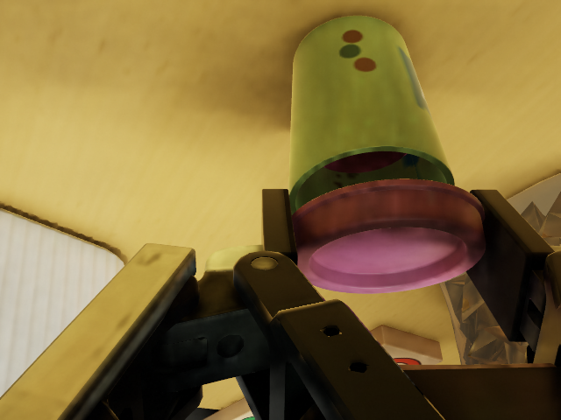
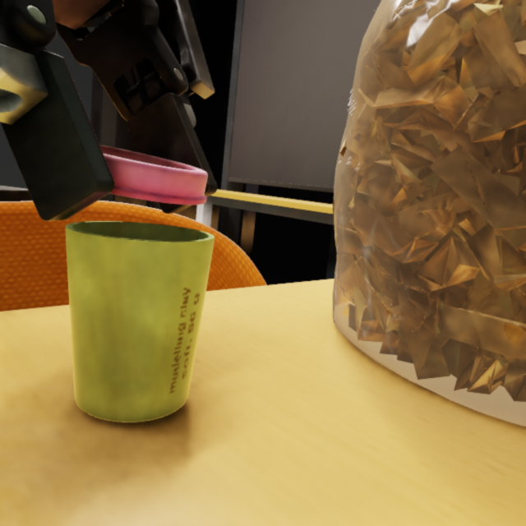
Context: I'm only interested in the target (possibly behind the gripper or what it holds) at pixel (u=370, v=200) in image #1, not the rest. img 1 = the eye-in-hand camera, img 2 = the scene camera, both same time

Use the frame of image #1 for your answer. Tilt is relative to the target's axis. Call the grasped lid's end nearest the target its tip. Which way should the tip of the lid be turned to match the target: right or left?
Left
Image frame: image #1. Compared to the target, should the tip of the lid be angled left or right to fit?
Left.
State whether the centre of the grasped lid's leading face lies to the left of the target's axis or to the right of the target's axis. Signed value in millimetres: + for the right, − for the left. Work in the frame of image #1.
2.0
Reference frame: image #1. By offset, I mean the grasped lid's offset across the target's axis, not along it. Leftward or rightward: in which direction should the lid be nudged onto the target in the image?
Leftward
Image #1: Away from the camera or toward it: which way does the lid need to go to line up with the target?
away
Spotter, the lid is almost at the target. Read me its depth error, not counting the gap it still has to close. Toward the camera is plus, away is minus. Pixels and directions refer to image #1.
+6.5 mm
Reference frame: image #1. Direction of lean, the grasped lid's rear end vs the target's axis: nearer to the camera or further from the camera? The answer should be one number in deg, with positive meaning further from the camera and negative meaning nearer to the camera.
7.5
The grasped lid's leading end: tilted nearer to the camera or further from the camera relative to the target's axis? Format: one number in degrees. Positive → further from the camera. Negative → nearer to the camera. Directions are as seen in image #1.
-7.5
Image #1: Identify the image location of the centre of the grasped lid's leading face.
x=382, y=227
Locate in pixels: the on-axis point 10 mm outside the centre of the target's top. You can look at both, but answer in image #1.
x=375, y=231
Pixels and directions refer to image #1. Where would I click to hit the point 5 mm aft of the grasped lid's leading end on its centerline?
x=385, y=245
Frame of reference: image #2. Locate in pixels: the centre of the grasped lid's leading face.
x=128, y=185
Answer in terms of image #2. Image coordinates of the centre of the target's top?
x=143, y=230
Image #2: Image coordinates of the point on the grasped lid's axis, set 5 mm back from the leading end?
x=131, y=170
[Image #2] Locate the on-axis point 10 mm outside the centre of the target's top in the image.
x=145, y=198
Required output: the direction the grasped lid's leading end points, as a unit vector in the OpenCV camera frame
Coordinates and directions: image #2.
[-0.22, 0.95, 0.22]
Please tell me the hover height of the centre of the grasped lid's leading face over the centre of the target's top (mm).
13.1
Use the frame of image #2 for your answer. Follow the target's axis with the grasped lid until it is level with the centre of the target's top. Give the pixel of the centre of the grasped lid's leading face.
x=126, y=227
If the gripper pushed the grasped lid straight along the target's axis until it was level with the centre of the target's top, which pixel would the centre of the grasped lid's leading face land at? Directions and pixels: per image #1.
x=376, y=185
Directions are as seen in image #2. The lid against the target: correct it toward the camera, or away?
toward the camera
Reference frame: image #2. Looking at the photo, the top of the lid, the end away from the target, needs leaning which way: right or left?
left
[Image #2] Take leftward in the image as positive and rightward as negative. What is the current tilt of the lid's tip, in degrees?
5.9°
